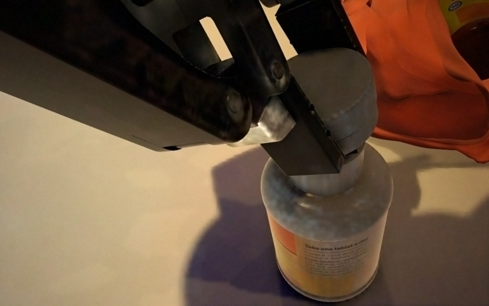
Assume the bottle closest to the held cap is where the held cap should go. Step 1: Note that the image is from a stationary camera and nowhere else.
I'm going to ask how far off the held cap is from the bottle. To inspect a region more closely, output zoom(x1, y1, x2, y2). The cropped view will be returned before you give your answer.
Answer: zoom(270, 60, 410, 200)
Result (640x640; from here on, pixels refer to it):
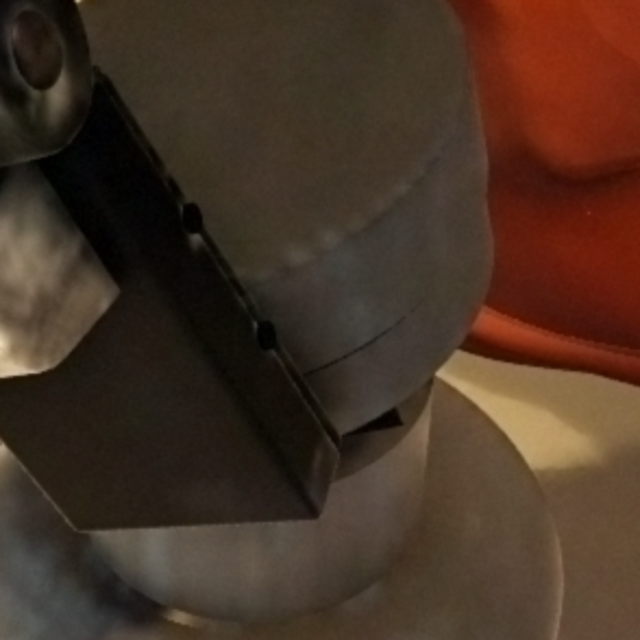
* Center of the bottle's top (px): [244, 360]
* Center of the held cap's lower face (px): [248, 279]
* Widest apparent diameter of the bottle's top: 372 px
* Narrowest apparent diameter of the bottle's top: 257 px
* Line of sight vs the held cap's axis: 46.2°
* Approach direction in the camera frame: [0.17, 0.68, 0.71]
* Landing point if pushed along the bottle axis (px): [249, 353]
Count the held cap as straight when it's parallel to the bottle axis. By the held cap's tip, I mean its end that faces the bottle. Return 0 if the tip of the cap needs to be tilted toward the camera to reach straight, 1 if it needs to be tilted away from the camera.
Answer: 0
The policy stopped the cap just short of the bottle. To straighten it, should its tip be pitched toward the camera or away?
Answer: Its tip should be pitched toward the camera.
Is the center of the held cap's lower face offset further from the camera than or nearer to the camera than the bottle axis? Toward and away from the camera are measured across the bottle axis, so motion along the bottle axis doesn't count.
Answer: Further
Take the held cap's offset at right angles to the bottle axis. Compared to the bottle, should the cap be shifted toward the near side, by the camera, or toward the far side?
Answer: Toward the near side, 1 mm.
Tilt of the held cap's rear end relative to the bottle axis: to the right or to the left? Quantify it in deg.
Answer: 11.9° left
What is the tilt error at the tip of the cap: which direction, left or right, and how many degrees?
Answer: Right, 11.9°
